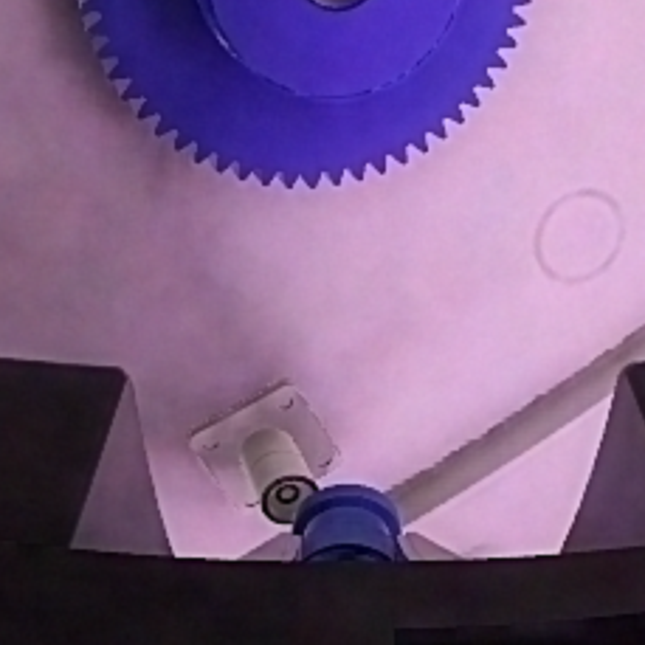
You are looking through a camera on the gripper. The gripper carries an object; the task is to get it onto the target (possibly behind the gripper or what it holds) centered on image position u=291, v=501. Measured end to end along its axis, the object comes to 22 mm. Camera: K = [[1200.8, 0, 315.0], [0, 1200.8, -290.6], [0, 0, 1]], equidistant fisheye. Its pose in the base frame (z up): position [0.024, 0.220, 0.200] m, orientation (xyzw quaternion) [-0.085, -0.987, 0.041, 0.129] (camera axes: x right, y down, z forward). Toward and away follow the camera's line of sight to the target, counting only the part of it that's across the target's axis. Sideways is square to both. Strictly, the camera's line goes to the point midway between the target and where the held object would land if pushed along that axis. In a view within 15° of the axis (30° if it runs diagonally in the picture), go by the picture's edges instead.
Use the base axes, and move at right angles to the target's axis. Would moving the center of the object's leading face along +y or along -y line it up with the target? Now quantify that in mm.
4.4 mm -y

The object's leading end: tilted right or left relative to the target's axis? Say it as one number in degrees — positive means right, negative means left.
15

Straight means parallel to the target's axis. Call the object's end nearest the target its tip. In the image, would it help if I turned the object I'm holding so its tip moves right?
No

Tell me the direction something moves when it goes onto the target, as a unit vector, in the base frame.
[0.00, 0.00, -1.00]

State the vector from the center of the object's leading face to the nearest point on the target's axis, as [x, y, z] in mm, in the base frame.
[6.2, -4.4, 0.0]

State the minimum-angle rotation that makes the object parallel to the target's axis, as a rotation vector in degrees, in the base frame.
[-2, -15, 0]

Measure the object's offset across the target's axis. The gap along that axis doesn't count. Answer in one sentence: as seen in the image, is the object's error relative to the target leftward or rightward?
Its error is rightward.

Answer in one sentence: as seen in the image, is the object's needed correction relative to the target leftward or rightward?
Its needed correction is leftward.

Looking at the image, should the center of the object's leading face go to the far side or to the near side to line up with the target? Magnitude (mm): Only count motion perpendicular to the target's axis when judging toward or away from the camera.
5.5 mm to the near side

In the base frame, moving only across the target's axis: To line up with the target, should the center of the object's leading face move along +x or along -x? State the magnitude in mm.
6.2 mm +x
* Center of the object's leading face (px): (346,524)
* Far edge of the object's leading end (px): (365,563)
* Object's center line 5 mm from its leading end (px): (346,544)
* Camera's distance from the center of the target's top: 17.4 cm
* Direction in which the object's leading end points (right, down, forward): [0.02, 0.09, 1.00]
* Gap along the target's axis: 3.0 mm
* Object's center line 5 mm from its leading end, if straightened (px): (357,543)
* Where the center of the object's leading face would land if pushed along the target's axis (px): (340,514)
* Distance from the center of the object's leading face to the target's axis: 7.6 mm
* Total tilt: 16°
